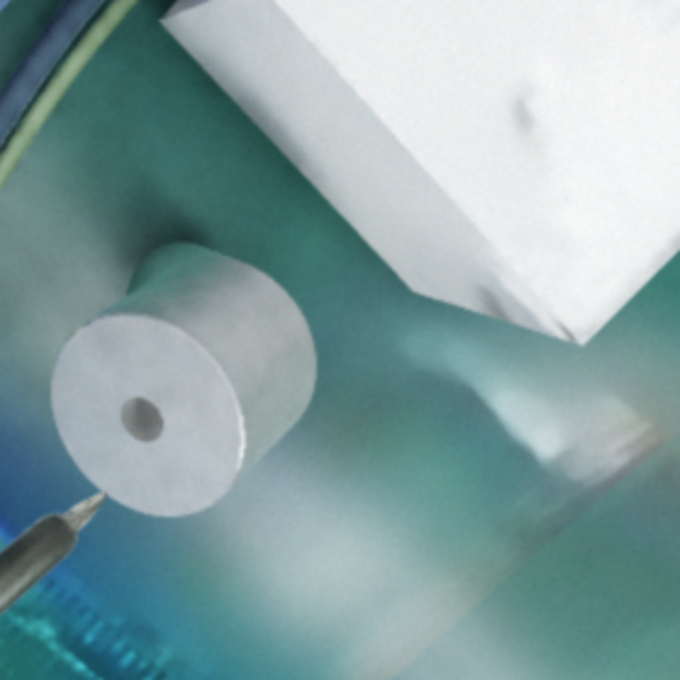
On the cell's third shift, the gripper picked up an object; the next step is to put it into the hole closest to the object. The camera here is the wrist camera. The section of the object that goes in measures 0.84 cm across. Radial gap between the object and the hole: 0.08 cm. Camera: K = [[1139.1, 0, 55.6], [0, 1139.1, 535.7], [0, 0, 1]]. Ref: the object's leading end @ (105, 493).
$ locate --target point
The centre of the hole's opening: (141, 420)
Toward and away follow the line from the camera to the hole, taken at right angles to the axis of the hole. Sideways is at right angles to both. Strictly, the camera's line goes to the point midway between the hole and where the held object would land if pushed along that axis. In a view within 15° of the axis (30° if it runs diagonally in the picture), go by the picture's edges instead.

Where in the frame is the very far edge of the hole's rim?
(127, 432)
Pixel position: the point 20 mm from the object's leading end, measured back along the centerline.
(46, 543)
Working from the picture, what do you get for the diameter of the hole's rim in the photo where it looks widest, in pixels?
49
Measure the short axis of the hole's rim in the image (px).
38
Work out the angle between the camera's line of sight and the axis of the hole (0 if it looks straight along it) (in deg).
39
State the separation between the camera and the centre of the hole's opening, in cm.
23.7 cm
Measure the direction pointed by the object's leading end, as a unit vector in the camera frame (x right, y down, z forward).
[0.57, -0.48, 0.67]
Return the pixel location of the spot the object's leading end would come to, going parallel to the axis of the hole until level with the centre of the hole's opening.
(156, 449)
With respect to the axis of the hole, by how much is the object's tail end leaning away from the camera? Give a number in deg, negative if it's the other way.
+2
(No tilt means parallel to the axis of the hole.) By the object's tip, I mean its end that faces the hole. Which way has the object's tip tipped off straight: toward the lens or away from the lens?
Toward the lens, by 2°.
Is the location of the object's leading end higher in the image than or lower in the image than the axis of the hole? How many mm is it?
6.6 mm lower
